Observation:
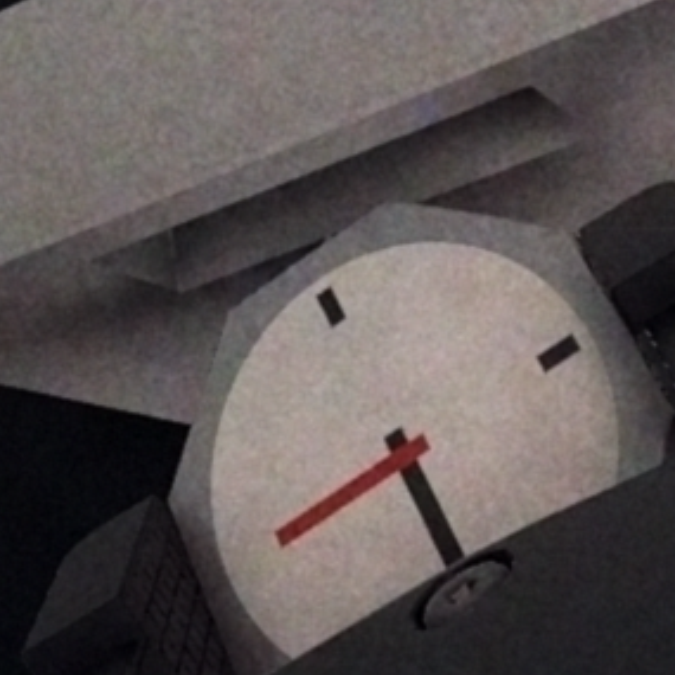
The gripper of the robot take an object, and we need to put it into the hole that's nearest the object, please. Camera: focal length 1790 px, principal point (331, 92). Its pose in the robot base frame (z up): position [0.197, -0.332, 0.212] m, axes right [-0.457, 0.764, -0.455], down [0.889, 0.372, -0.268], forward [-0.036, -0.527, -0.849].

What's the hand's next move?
Tilt the object's back end 12° left and 13° away from the camera, pivoting on its leading end. Shift the object 1.2 mm right and 3.6 mm toward the camera. Then guide it straight in.
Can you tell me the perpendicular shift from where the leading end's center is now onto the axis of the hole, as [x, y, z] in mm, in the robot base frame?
[-1.8, 1.8, 2.8]
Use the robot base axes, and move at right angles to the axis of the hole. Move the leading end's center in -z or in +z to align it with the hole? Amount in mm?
+z, 2.8 mm
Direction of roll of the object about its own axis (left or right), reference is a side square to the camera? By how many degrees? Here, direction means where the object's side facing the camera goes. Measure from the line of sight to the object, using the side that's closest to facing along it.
left, 16°
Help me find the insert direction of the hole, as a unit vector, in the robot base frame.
[-0.71, -0.70, 0.00]
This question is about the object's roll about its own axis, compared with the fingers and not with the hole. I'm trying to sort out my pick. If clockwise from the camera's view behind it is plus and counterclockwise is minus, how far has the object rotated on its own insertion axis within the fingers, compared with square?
-6°
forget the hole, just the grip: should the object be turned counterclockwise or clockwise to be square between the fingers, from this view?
clockwise
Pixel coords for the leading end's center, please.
(342, 277)
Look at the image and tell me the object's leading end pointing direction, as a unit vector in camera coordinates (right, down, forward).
[-0.39, -0.72, 0.57]
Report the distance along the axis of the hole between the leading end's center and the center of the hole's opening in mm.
5.1 mm
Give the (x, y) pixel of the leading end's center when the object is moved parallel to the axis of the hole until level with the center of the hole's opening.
(328, 216)
